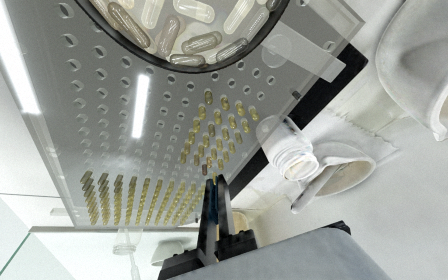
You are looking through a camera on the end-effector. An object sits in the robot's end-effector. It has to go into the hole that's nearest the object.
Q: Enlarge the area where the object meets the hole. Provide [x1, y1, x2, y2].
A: [160, 140, 260, 240]
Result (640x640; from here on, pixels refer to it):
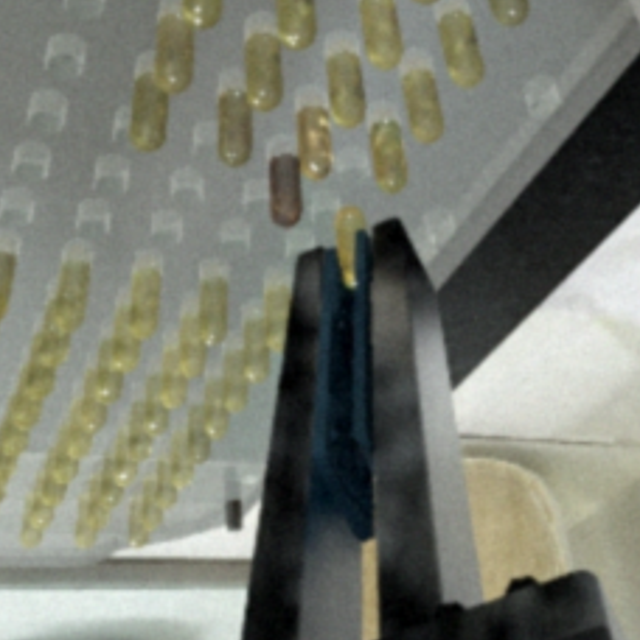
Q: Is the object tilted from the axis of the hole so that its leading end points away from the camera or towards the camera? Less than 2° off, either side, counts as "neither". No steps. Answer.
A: away
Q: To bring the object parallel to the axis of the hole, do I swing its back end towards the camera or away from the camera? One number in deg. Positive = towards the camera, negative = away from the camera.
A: -9.1
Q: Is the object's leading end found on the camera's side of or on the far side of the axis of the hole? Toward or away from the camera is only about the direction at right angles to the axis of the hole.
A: far side
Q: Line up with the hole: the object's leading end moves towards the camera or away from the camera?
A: towards
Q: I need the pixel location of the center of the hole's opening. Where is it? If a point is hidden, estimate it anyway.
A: (354, 176)
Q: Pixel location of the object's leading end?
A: (348, 209)
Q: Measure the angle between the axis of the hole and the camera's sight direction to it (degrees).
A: 53.6
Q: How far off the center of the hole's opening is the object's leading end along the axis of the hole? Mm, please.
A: 6.4 mm
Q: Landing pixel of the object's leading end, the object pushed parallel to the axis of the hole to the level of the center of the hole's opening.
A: (345, 184)
